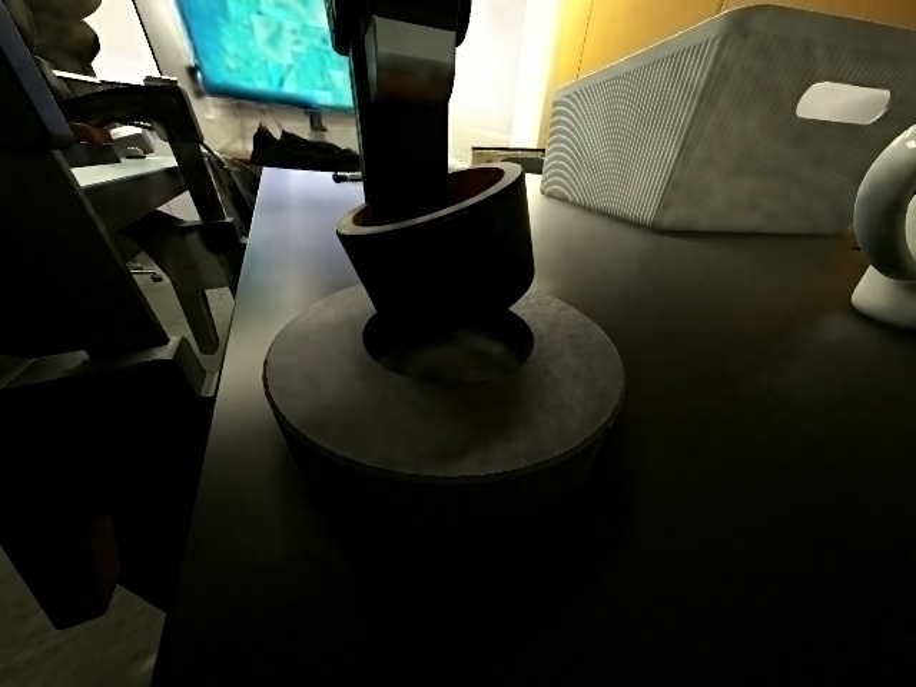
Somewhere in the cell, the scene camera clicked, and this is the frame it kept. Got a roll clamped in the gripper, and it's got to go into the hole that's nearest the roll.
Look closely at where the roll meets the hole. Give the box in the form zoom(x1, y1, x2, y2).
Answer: zoom(310, 150, 620, 460)
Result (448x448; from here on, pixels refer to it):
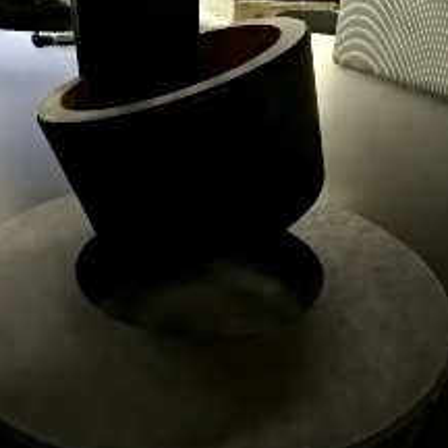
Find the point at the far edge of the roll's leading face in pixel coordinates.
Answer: [205, 149]
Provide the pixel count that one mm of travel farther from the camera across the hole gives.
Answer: 2.5
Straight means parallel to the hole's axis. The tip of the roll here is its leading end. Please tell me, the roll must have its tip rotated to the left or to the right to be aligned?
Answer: To the left.
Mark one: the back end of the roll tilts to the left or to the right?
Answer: left
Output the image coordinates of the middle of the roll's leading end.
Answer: [207, 194]
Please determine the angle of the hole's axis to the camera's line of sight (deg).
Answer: 60
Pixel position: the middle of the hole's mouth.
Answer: [201, 257]
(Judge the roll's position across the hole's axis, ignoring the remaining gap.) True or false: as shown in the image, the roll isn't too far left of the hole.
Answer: True
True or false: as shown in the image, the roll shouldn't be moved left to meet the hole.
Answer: False
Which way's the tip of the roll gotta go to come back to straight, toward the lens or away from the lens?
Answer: Toward
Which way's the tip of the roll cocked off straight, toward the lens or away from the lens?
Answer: Away
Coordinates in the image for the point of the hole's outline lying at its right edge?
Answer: [321, 262]
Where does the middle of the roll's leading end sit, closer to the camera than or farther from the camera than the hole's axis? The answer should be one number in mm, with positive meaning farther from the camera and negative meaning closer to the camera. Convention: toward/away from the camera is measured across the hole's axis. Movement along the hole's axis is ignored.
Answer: 9.9
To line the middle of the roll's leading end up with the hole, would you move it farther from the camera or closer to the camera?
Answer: Closer
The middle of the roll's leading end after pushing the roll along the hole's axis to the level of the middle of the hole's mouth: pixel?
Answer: [205, 235]
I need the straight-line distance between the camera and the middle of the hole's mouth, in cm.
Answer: 8.2 cm
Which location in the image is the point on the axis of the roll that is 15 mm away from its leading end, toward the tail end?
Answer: [185, 124]
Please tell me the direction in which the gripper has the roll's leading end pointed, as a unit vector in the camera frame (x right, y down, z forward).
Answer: [0.26, 0.74, 0.62]
